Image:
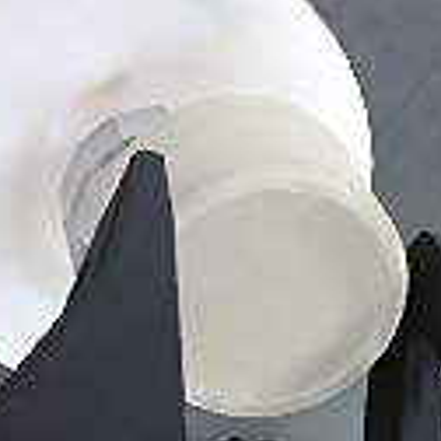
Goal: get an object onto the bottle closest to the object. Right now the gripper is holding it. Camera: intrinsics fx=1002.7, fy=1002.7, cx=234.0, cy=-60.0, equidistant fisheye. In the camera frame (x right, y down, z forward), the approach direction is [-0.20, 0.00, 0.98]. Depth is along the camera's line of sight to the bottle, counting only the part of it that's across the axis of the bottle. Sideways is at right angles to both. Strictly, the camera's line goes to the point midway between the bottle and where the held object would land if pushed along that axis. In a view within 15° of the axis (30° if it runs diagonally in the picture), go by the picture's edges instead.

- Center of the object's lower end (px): [236, 222]
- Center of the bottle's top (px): [171, 231]
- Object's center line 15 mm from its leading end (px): [254, 267]
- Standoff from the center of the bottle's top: 6.3 mm
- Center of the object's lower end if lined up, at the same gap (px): [177, 243]
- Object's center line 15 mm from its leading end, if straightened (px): [259, 252]
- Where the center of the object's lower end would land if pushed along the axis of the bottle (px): [227, 211]

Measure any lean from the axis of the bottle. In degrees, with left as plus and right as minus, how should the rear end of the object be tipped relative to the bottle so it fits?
-6°

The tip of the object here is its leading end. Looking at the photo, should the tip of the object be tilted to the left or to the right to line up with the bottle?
To the left.

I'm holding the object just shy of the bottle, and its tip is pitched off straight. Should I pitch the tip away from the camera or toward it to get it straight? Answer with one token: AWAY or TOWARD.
AWAY

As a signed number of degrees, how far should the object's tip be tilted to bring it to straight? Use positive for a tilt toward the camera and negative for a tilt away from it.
-6°
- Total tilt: 8 degrees
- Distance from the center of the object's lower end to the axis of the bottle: 9.2 mm
